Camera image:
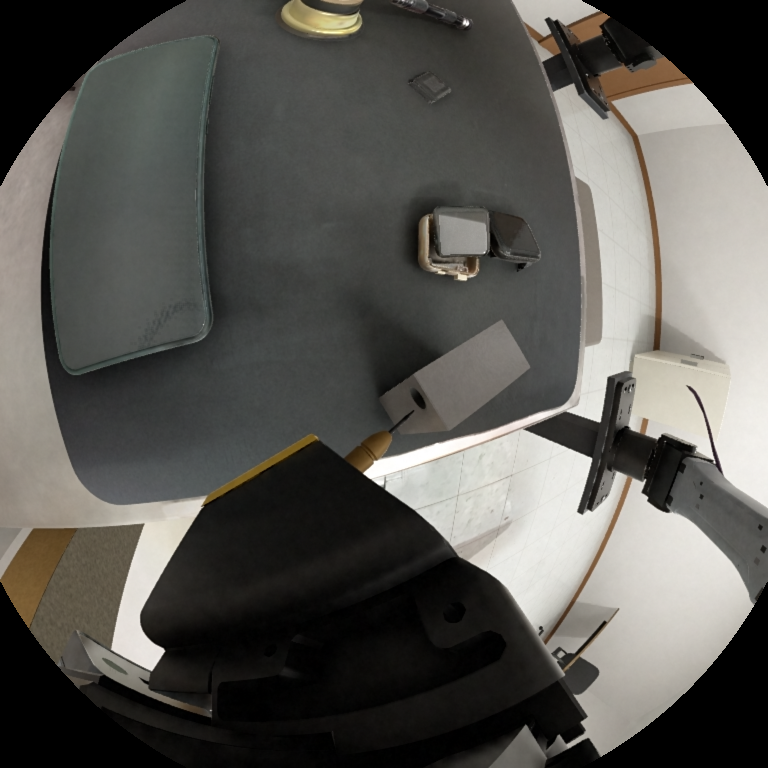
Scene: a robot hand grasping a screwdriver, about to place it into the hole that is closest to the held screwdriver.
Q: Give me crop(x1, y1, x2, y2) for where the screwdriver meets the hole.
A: crop(330, 380, 440, 490)
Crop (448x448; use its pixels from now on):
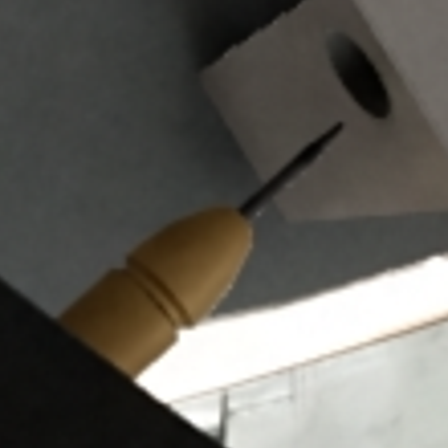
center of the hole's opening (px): (357, 75)
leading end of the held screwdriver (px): (342, 123)
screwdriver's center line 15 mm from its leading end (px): (228, 229)
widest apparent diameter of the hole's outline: 104 px
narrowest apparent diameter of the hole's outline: 37 px
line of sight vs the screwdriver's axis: 66.7°
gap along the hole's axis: 0.31 cm
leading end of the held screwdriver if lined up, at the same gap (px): (330, 92)
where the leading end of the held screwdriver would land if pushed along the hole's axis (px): (368, 106)
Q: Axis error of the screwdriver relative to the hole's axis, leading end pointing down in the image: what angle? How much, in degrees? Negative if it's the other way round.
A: -8.9
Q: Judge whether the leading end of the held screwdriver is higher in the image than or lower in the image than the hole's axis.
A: lower
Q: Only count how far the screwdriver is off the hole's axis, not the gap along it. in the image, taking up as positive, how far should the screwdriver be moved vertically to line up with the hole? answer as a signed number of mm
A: +3.0 mm
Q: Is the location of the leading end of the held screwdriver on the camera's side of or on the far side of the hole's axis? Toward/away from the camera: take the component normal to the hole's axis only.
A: far side
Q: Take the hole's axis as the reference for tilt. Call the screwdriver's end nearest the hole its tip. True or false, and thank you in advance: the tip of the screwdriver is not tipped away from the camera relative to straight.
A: False
